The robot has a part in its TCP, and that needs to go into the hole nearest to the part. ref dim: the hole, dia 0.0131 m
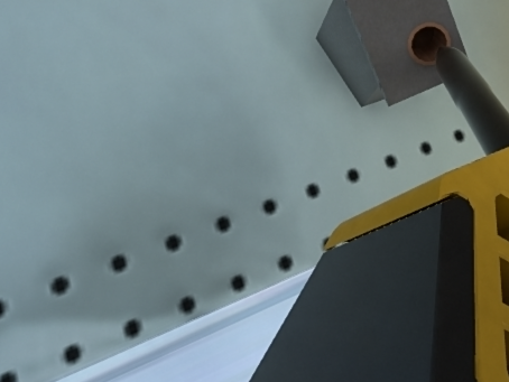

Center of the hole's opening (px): (429, 44)
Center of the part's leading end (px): (442, 50)
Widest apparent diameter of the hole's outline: 37 px
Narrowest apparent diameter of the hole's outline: 34 px
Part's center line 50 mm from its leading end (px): (476, 99)
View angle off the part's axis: 20°
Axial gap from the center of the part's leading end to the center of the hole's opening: 1.2 mm
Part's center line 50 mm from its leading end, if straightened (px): (484, 90)
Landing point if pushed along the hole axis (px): (441, 49)
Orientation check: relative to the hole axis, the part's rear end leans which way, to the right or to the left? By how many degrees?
Left, 3°
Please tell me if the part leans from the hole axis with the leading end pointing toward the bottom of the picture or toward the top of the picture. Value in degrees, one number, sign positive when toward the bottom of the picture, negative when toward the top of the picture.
-3
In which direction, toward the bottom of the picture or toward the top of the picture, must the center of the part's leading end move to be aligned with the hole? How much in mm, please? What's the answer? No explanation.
Up, 2.3 mm
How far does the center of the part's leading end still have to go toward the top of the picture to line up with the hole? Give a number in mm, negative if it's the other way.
2.3
